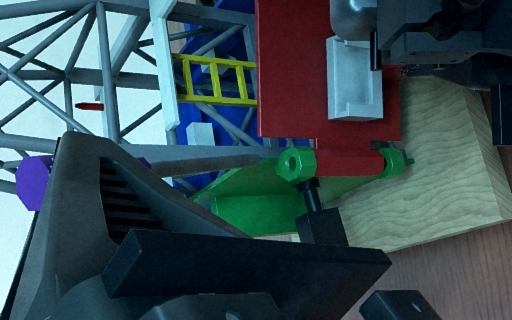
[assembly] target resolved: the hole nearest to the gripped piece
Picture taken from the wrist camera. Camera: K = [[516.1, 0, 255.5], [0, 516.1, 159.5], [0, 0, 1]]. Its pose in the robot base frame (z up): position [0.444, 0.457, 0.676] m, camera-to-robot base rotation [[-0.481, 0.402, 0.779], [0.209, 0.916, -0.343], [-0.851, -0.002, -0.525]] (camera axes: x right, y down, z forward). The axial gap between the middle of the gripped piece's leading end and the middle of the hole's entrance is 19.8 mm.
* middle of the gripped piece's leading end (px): (260,158)
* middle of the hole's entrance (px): (290,163)
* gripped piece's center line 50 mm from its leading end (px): (195,166)
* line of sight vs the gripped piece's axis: 31°
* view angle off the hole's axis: 55°
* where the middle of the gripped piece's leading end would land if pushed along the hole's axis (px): (294,159)
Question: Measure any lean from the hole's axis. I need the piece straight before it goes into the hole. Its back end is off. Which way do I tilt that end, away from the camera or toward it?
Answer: Away from the camera.
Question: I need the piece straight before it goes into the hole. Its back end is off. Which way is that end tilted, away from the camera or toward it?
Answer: Toward the camera.
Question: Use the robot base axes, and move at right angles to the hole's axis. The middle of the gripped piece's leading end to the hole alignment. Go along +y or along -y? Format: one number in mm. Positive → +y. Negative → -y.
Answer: 1
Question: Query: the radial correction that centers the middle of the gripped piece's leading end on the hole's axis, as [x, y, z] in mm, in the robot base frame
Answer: [3.9, 0.8, 0.0]
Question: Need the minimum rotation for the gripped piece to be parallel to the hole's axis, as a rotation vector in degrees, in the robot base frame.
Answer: [14, 23, 0]
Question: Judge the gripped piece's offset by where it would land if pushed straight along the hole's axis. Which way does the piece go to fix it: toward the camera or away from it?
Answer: Away from the camera, 3 mm.
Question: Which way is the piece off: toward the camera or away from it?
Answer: Toward the camera, 3 mm.
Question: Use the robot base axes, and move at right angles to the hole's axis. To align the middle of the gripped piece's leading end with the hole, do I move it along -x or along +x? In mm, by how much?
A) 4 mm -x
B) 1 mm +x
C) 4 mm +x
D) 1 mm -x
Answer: C
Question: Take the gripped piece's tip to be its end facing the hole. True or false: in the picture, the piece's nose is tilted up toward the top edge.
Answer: True
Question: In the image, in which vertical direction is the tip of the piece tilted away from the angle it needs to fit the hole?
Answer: Up
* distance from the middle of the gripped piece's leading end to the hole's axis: 4 mm
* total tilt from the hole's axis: 27°
